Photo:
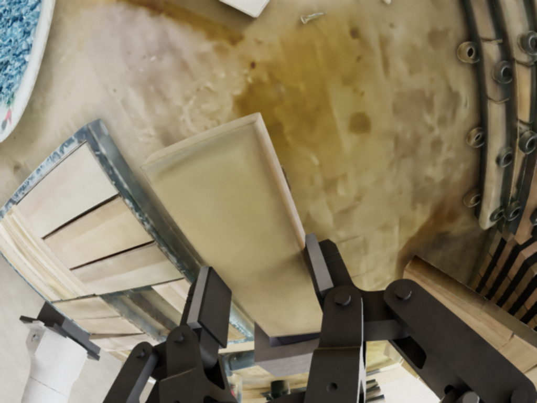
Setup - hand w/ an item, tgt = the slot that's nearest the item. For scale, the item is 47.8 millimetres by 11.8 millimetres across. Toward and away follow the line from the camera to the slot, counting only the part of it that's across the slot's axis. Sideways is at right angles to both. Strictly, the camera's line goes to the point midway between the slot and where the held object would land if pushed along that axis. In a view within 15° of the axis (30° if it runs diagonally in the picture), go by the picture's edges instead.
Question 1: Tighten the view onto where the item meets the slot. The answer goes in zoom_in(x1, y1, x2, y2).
zoom_in(120, 40, 430, 350)
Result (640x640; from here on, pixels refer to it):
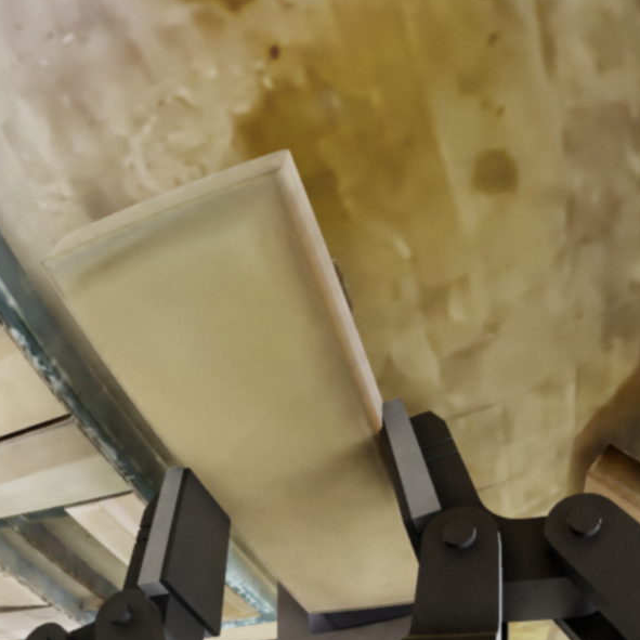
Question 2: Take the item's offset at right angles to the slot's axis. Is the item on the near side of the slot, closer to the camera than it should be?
No
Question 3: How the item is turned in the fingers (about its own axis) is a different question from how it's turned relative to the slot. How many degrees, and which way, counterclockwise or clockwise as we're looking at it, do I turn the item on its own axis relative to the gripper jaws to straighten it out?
9 degrees counterclockwise
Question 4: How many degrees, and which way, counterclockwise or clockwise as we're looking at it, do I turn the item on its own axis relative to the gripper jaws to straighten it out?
9 degrees counterclockwise
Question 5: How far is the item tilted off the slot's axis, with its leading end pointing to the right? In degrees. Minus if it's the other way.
-1
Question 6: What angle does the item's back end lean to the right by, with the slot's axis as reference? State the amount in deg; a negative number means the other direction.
1
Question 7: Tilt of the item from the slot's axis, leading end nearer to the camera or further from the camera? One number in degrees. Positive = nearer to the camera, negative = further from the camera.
-1
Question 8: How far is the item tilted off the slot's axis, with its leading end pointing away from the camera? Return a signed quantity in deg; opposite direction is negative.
1
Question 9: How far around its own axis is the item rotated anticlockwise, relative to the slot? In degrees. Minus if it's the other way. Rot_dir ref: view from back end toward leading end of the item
-6
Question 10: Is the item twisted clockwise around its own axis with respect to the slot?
yes
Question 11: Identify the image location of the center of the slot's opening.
(378, 602)
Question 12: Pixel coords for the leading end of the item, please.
(373, 593)
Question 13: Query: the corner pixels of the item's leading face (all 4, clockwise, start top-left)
(309, 585), (439, 568), (442, 598), (307, 614)
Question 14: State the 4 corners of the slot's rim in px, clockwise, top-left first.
(307, 597), (445, 565), (454, 604), (309, 635)
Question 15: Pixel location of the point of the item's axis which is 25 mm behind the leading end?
(354, 562)
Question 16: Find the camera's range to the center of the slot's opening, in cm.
18.6 cm
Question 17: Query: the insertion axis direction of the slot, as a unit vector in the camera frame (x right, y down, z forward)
[0.35, 0.77, 0.54]
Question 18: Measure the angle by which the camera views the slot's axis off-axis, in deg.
27
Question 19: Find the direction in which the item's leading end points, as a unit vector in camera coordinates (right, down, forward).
[0.33, 0.77, 0.54]
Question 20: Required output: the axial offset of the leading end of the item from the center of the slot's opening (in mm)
3.1
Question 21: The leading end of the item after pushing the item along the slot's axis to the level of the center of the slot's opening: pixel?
(375, 596)
